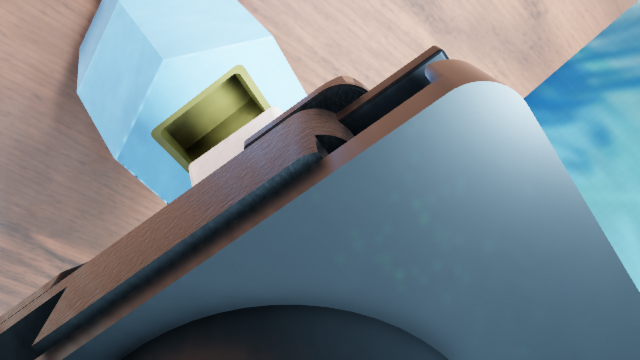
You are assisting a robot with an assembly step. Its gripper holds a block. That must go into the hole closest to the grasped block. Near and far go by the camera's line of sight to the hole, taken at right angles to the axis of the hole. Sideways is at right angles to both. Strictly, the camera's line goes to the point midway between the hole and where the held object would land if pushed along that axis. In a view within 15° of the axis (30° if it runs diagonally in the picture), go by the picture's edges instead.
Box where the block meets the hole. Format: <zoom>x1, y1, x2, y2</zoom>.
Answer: <zoom>50, 0, 360, 310</zoom>
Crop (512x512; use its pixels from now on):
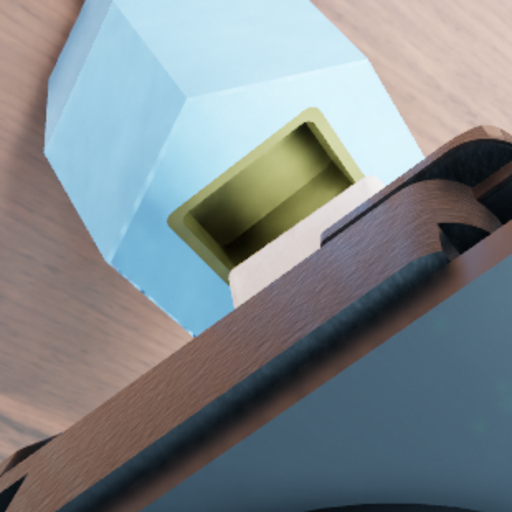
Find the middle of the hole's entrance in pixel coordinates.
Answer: (282, 213)
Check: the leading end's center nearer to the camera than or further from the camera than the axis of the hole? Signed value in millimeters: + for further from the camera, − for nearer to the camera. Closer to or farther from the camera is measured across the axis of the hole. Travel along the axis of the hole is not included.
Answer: -11
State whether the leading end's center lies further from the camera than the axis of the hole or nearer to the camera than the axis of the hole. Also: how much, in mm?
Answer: 11 mm nearer
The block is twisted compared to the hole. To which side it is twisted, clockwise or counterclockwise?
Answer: Counterclockwise
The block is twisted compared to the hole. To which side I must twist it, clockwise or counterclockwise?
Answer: Clockwise
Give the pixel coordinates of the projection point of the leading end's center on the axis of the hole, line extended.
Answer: (360, 315)
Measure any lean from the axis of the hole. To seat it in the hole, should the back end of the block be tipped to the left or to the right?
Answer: right
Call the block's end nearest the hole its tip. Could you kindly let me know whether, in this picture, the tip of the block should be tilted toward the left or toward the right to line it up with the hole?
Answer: The tip should be tilted toward the left.
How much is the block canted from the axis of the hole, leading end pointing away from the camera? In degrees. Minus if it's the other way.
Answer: 13
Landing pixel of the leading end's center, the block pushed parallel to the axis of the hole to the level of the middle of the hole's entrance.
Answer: (267, 172)
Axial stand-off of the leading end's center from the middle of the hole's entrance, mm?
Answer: 33 mm
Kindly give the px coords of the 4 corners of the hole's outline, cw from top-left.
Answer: (178, 219), (310, 117), (373, 208), (257, 299)
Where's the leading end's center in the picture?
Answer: (348, 275)
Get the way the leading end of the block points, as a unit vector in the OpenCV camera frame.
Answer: [-0.27, -0.61, 0.74]
